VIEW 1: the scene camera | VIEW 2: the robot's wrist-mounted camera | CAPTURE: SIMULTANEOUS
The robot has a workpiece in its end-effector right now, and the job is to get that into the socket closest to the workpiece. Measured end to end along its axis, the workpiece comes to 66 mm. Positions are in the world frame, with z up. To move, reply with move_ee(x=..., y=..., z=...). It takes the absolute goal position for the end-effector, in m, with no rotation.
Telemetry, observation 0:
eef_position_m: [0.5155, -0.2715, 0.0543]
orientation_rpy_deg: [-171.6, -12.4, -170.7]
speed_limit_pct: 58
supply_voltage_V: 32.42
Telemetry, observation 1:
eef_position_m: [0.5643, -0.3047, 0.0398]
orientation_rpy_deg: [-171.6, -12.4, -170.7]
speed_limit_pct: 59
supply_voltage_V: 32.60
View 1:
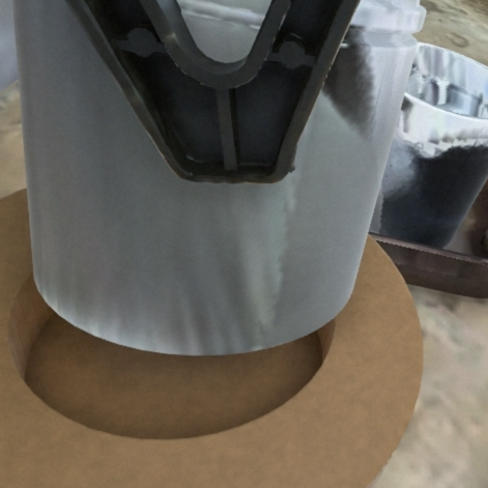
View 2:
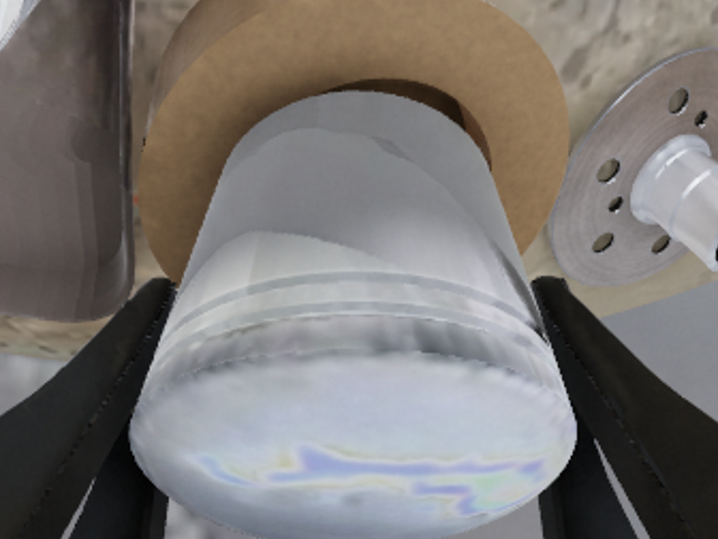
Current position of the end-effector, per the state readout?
[0.5643, -0.3047, 0.0398]

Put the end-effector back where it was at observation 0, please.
move_ee(x=0.5155, y=-0.2715, z=0.0543)

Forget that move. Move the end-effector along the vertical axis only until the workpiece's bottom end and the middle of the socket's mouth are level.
move_ee(x=0.5643, y=-0.3047, z=0.0313)

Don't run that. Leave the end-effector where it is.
move_ee(x=0.5643, y=-0.3047, z=0.0398)

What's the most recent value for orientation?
[-171.6, -12.4, -170.7]
